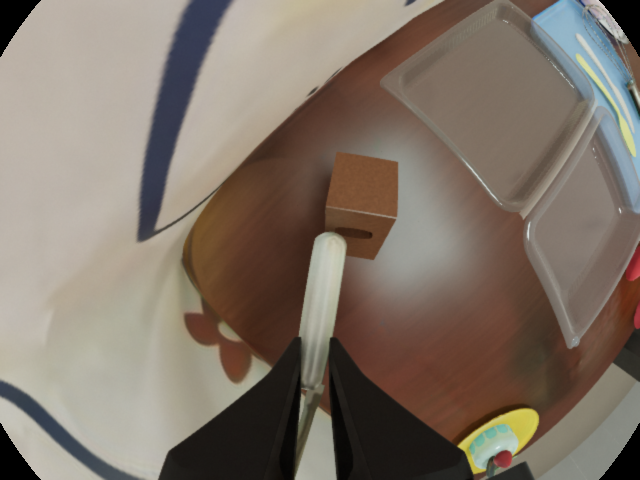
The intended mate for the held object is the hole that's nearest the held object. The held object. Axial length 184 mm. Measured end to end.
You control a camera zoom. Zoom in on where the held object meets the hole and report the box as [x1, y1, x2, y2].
[280, 220, 410, 350]
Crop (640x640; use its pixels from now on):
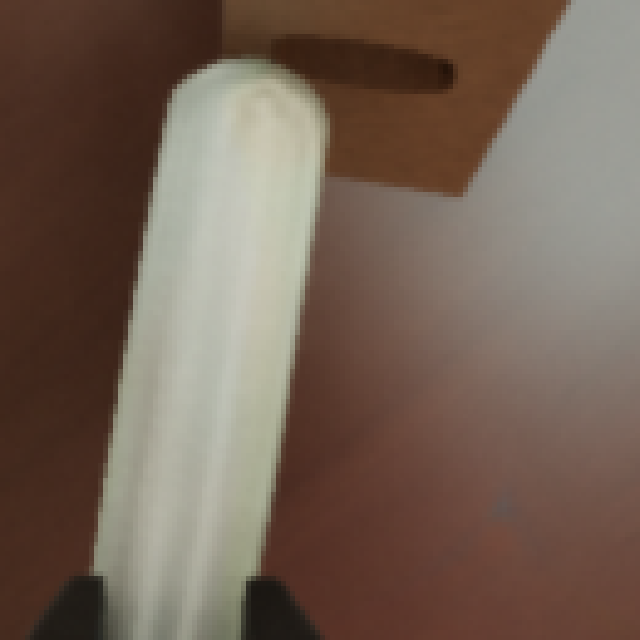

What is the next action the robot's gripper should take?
Tilt the held object's tail end 11 degrees farther from the camera, pivoting on its leading end. Shift the held object 11.5 mm right and 2.0 mm closer to the camera. Then guide it straight in.

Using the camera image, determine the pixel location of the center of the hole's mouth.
[363, 65]

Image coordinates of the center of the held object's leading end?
[257, 67]

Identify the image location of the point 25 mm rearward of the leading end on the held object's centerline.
[223, 265]

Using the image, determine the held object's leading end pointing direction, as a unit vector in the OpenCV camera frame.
[0.16, -0.81, 0.57]

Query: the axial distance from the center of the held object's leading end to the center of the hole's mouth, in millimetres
1.3

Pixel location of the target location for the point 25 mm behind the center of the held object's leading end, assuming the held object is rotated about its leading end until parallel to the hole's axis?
[218, 282]

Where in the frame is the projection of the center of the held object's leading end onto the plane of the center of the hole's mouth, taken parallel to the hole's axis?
[259, 56]

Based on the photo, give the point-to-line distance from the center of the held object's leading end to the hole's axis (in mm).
11.6

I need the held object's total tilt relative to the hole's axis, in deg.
11
